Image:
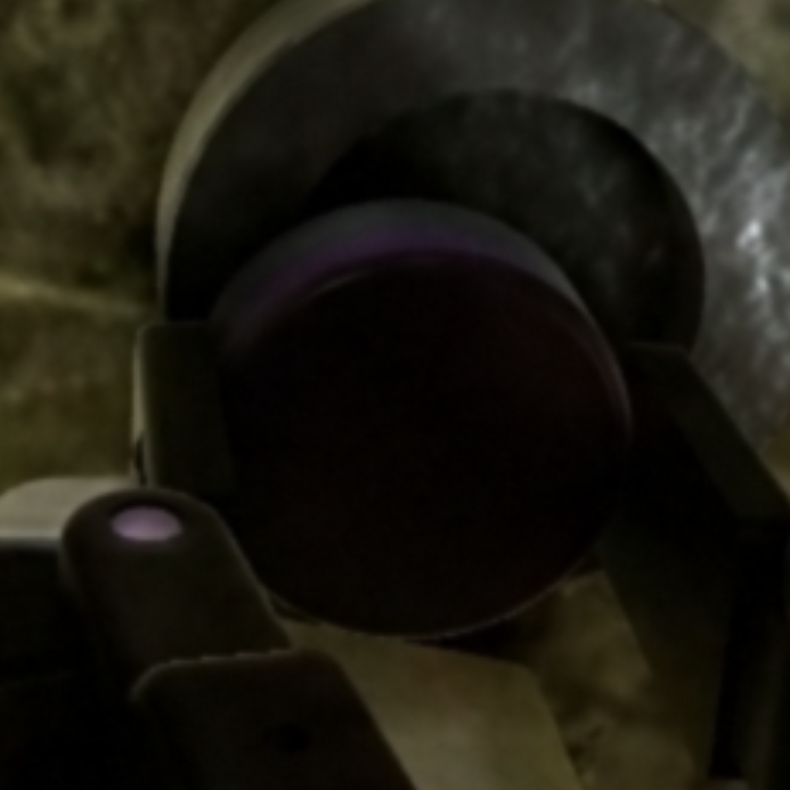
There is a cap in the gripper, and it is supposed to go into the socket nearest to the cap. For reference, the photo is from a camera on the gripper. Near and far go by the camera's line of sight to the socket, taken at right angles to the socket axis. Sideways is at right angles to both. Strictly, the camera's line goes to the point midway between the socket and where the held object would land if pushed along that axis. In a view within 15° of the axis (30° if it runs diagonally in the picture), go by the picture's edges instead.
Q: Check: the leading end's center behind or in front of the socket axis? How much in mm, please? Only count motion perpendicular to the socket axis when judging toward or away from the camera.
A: 4 mm behind
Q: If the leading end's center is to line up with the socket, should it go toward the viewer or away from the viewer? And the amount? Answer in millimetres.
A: 4 mm toward
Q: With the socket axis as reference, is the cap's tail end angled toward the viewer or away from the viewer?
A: Away
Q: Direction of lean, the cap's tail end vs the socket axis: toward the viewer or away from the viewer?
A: Away
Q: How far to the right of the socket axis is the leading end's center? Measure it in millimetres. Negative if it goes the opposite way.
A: -12
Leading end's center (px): [392, 386]
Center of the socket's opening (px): [491, 295]
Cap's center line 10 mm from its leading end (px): [411, 437]
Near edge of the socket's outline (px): [409, 108]
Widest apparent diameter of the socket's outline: 428 px
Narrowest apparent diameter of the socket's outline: 395 px
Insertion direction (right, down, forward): [0.01, -0.21, 0.98]
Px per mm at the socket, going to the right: 10.4
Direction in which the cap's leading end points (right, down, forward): [-0.02, -0.27, 0.96]
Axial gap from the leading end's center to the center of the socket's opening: 1 mm
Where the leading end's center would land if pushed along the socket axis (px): [390, 380]
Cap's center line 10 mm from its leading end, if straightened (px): [408, 431]
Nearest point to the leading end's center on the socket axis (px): [494, 300]
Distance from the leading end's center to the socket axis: 13 mm
